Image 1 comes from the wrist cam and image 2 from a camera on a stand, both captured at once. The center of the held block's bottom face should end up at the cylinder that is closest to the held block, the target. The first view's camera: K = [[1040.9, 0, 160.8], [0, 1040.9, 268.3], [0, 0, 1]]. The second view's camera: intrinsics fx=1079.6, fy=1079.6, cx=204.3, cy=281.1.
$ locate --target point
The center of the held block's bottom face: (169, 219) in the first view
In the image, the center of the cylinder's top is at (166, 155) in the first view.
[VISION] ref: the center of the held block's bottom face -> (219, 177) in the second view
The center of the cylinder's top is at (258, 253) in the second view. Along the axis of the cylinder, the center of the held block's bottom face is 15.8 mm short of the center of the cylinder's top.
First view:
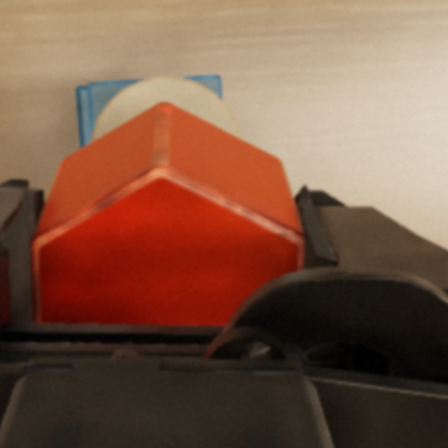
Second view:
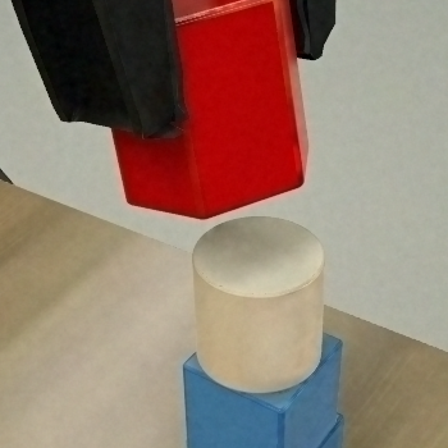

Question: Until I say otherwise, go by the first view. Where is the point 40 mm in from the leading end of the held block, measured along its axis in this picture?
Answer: (164, 314)

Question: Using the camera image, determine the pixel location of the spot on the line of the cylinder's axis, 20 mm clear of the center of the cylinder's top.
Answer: (171, 161)

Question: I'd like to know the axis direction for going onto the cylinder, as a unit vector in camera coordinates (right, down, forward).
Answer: [-0.04, -0.16, 0.99]

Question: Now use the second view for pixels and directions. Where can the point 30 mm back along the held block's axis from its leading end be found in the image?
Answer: (196, 41)

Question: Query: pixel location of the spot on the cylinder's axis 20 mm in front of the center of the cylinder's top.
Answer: (259, 176)

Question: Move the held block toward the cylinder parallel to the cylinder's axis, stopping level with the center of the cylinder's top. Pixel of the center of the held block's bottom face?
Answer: (221, 236)

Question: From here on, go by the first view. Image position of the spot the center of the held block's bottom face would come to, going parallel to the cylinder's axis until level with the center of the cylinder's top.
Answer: (165, 210)

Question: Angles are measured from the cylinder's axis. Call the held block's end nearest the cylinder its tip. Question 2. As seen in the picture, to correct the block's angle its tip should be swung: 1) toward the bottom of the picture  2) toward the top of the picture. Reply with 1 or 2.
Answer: 1

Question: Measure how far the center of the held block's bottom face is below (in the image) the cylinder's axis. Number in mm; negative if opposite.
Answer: 10
